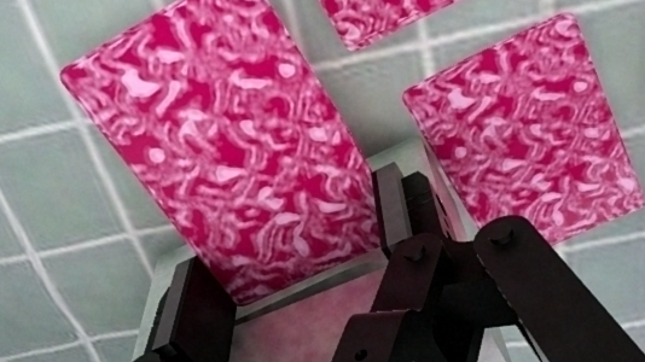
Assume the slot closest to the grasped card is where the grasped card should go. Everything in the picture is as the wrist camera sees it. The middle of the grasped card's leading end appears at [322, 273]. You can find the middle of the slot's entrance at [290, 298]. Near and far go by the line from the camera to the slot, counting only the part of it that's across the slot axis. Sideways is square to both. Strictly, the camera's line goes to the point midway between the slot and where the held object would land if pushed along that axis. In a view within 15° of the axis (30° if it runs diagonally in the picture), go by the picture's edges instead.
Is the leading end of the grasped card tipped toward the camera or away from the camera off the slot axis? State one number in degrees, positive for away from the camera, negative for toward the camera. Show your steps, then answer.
If it were straight, the grasped card would be seen about 54° from end-on
It's seen about 57° from end-on
Its tail end leans 57 - 54 = 3° away from the camera, so its leading end points toward the camera
Answer: -3
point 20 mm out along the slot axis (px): [255, 251]
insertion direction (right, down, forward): [0.48, 0.73, 0.49]
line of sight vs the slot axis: 54°
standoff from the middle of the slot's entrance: 0.3 mm
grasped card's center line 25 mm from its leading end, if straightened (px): [279, 212]
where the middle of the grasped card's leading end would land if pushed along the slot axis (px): [322, 273]
